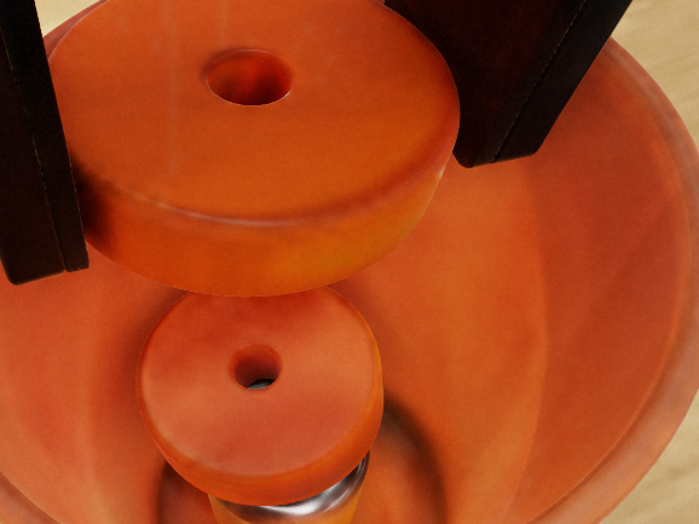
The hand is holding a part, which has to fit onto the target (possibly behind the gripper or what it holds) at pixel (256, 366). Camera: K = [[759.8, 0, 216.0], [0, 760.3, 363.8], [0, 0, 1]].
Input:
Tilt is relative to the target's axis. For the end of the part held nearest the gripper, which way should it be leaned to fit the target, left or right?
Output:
left
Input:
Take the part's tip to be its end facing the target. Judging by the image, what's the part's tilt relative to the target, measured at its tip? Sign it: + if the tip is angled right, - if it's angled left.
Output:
-6°
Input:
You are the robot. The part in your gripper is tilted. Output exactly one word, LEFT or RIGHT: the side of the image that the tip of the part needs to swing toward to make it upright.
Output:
RIGHT
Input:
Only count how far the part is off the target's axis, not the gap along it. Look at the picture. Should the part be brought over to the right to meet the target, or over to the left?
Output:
left
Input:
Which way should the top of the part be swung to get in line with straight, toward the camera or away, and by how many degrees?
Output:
Toward the camera, 6°
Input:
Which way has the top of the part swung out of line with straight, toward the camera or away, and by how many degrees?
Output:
Away from the camera, 6°
